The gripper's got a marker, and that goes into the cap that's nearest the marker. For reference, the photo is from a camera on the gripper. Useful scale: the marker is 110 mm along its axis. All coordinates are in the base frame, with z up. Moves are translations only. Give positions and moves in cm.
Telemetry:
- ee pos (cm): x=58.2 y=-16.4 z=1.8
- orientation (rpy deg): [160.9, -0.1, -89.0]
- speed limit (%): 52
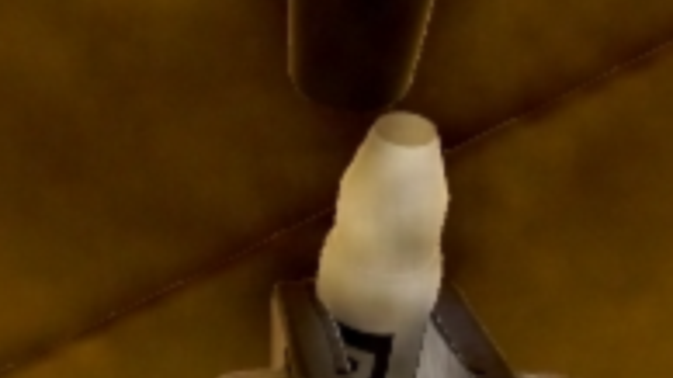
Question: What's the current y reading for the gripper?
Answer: -16.4 cm

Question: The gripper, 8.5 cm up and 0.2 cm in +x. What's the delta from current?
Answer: x=0.2 y=0.0 z=8.5
